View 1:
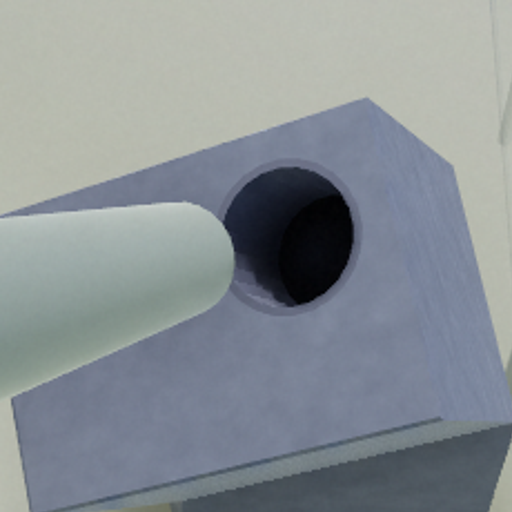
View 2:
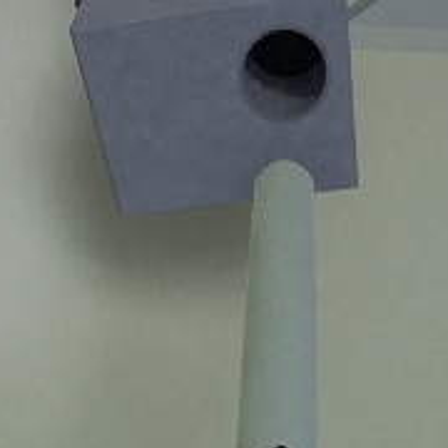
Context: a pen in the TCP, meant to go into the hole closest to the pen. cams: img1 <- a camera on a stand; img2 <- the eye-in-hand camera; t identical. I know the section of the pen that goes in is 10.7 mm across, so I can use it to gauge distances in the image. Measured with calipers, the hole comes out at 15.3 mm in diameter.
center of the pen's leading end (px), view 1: (190, 257)
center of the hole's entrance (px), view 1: (286, 236)
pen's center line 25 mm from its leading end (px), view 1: (52, 292)
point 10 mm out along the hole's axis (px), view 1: (251, 223)
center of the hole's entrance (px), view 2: (284, 75)
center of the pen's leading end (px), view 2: (284, 179)
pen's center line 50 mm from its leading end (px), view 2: (277, 417)
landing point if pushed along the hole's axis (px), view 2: (287, 107)
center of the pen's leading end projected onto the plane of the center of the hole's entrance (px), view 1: (296, 287)
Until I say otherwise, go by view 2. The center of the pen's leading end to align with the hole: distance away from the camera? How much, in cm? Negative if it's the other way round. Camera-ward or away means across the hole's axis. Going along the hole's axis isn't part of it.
-0.6
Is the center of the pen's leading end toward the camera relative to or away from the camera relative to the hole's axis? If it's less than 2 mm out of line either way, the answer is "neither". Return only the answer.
away
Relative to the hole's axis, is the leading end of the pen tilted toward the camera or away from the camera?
toward
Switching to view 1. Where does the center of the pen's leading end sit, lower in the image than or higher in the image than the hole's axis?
lower
